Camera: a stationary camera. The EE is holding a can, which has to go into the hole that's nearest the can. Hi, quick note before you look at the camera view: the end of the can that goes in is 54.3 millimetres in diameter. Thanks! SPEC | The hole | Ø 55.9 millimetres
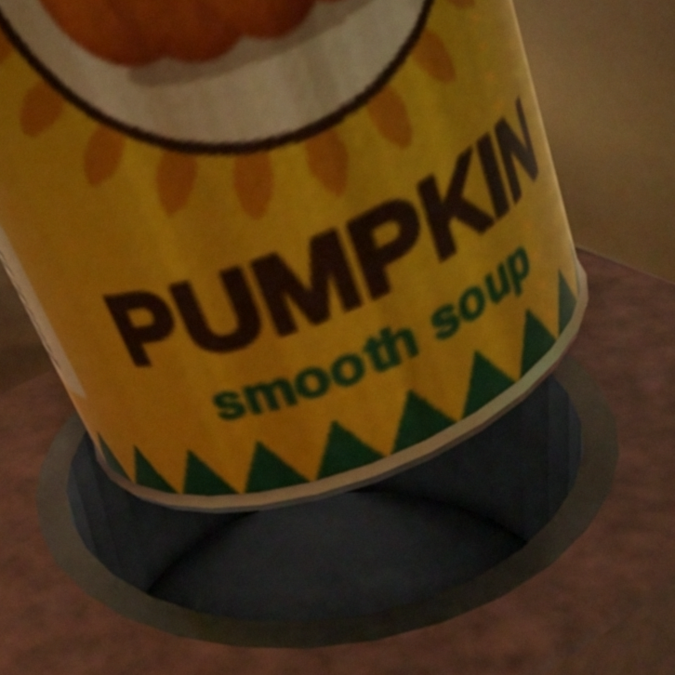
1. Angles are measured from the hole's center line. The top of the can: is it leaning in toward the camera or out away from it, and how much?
Out away from the camera, 5 degrees

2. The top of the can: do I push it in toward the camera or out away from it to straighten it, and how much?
In toward the camera, 5 degrees

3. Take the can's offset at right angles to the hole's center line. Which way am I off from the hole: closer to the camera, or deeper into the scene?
Deeper into the scene.

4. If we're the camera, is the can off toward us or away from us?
away from us

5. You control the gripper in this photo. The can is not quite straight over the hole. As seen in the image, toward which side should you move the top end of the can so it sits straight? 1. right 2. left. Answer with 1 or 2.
1

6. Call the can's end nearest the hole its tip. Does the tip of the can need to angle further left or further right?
Further left

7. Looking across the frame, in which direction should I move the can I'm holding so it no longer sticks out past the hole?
To the left.
